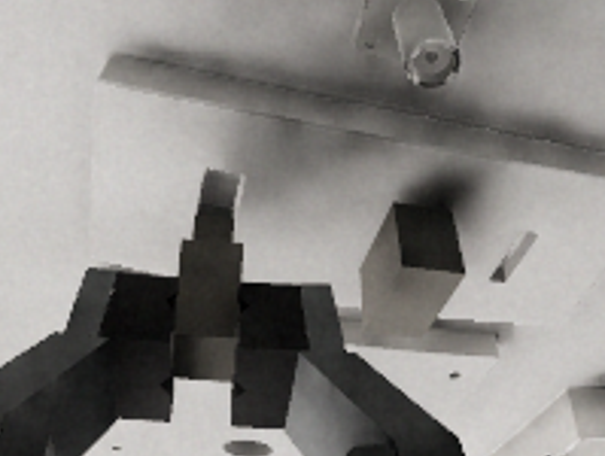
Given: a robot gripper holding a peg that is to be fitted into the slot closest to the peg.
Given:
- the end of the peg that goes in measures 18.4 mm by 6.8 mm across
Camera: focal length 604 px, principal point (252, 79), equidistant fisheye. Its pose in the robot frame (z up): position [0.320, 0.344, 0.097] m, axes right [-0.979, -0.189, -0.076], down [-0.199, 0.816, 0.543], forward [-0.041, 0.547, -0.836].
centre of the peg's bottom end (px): (211, 258)
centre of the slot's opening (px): (217, 208)
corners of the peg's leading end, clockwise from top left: (195, 215), (234, 218), (227, 298), (191, 295)
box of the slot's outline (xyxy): [191, 168, 245, 244]
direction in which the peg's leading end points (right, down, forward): [-0.01, -0.33, 0.94]
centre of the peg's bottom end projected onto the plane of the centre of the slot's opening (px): (218, 214)
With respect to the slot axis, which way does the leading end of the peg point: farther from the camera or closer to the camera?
farther
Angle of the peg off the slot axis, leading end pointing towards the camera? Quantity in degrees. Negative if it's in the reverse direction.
-14
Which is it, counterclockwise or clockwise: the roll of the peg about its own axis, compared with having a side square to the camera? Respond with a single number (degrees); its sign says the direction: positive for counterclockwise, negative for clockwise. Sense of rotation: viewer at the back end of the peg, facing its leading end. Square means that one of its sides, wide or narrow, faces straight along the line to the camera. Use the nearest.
1
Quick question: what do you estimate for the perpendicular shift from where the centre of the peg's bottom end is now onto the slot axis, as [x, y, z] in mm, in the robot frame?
[0.6, -1.6, 0.0]
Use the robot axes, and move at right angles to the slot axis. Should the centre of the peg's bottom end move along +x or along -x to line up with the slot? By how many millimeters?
+x, 1 mm
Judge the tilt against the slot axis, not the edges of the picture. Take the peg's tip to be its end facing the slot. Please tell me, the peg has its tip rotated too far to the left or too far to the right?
Too far to the left.
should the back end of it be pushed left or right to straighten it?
left
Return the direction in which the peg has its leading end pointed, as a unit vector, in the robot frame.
[0.04, 0.25, -0.97]
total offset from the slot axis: 2 mm
